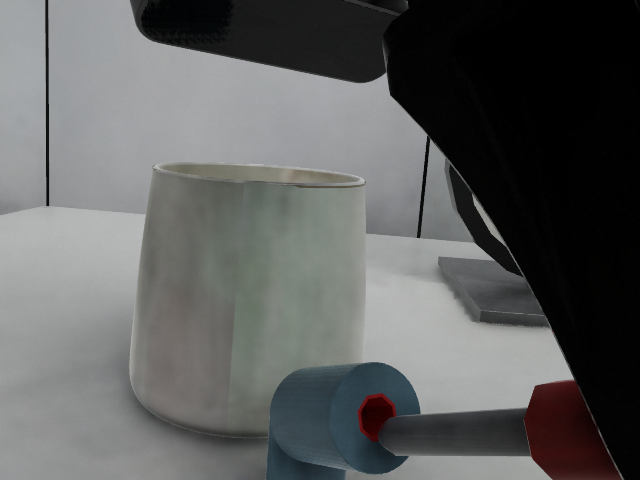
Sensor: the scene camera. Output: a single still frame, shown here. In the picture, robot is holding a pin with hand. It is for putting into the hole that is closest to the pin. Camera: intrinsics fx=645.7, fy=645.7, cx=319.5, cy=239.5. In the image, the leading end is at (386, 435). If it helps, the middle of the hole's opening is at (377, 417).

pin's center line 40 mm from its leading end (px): (535, 431)
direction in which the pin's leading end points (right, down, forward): [-0.58, 0.25, 0.77]
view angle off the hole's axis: 33°
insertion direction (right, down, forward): [-0.48, 0.21, 0.86]
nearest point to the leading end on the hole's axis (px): (387, 417)
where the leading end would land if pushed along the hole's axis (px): (376, 434)
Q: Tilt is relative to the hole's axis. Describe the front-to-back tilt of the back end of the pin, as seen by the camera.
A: Leaning away from the camera
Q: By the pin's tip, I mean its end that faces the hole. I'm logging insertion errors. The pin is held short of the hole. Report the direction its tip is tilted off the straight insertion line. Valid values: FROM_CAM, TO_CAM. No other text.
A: TO_CAM
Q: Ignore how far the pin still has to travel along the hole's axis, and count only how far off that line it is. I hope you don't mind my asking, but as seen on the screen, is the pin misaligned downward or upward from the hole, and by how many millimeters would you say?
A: Downward, 3.9 mm
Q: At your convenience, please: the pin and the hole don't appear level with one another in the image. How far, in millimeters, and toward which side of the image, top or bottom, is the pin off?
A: Toward the bottom, 3.9 mm
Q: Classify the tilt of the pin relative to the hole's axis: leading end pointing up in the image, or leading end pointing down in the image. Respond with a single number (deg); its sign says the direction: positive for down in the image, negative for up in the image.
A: 4
